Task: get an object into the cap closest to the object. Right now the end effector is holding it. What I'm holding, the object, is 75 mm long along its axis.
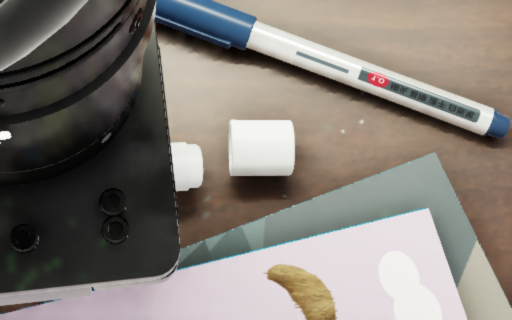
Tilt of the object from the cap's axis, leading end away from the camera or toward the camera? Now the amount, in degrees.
away, 10°

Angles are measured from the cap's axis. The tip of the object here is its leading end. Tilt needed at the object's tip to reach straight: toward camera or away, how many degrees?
Toward, 10°

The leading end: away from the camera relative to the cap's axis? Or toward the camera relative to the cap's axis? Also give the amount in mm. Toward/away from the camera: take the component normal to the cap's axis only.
Hard to tell from this view: somewhere between 15.0 mm toward and 9.0 mm away. A closer look or another angle would help.

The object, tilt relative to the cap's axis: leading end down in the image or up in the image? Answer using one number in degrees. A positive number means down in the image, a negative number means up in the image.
-3

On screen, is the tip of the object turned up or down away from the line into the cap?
up
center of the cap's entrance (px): (230, 147)
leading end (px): (199, 165)
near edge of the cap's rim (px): (231, 147)
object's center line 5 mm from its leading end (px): (184, 166)
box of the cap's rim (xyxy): [228, 123, 231, 172]
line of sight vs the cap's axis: 87°
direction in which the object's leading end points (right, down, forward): [0.97, -0.05, 0.25]
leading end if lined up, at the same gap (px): (198, 148)
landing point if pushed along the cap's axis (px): (231, 165)
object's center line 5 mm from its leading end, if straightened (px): (184, 165)
